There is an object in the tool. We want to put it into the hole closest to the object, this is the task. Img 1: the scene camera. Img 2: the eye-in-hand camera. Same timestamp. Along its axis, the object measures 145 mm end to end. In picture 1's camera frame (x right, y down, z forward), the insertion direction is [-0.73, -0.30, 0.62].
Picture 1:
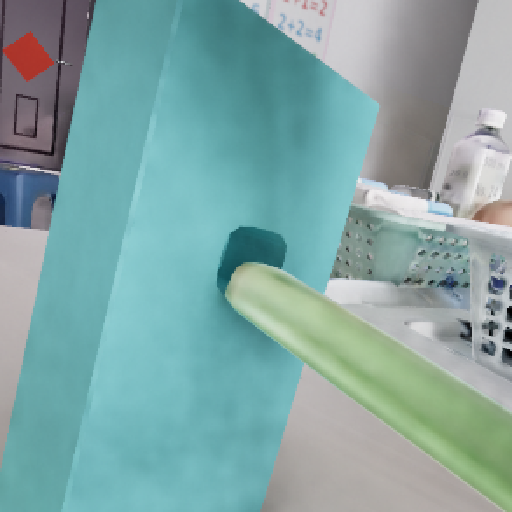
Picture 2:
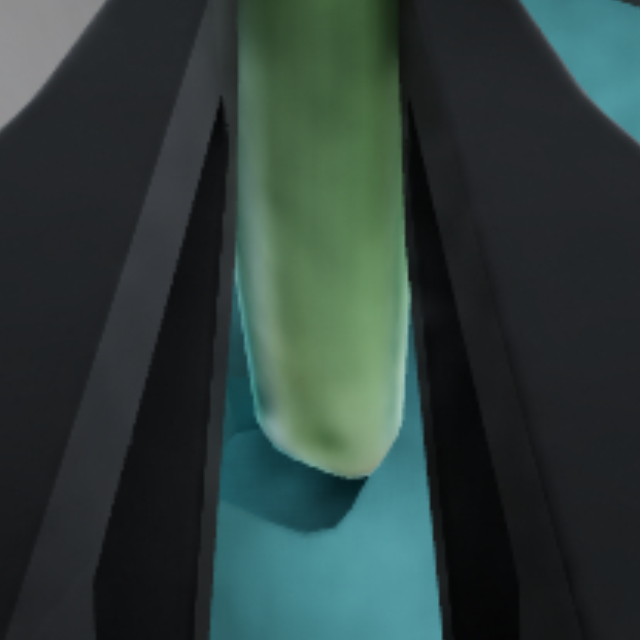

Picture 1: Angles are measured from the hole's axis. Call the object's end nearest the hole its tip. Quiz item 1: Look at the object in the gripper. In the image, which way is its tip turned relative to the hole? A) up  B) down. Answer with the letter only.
A
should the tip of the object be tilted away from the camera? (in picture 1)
yes
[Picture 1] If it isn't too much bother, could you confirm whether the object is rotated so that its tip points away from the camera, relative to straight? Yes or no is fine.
No
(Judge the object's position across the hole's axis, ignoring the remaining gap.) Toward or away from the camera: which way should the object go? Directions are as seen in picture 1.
Away from the camera
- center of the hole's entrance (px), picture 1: (253, 263)
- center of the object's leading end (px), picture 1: (245, 280)
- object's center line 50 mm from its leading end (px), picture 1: (482, 440)
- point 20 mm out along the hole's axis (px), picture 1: (330, 292)
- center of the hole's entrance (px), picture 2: (278, 453)
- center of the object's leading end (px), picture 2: (330, 439)
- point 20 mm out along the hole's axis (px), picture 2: (267, 390)
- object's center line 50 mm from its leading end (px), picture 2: (317, 130)
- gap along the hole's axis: 3.3 mm
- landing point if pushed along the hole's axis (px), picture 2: (331, 449)
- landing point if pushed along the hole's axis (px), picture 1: (234, 275)
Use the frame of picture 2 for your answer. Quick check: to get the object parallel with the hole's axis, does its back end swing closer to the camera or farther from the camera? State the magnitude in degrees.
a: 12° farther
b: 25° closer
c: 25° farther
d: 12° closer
d
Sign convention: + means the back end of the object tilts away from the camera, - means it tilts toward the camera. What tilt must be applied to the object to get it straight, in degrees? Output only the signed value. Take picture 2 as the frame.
-12
